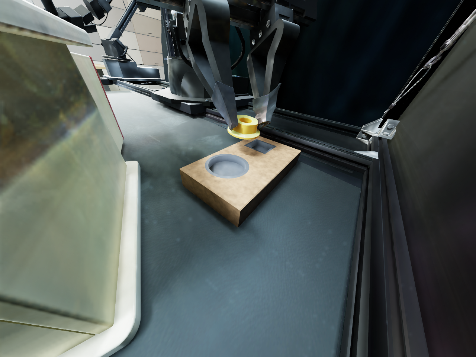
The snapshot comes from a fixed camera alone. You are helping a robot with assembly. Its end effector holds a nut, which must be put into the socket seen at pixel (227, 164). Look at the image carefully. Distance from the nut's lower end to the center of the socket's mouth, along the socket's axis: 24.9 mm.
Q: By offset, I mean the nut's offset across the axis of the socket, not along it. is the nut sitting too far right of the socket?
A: yes
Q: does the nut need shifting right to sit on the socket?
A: no
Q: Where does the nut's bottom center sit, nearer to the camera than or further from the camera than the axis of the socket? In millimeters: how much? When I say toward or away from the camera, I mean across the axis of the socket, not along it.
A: 27.8 mm further
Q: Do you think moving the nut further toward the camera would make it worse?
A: No
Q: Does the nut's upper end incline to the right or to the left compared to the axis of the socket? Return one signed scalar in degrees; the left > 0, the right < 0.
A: -2.8
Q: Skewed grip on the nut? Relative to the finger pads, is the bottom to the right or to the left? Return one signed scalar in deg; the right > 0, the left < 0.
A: -0.3
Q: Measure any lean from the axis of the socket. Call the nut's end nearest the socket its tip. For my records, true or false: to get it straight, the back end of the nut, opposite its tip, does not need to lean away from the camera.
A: False
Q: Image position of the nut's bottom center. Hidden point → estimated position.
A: x=243, y=132
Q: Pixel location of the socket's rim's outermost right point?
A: x=246, y=166
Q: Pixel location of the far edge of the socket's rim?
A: x=228, y=155
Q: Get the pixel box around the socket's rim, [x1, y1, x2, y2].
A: [208, 155, 246, 176]
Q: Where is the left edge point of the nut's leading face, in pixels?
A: x=227, y=129
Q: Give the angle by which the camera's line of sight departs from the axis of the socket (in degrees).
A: 57.1
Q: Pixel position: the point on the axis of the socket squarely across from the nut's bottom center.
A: x=228, y=141
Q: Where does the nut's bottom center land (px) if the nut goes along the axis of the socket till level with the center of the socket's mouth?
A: x=241, y=152
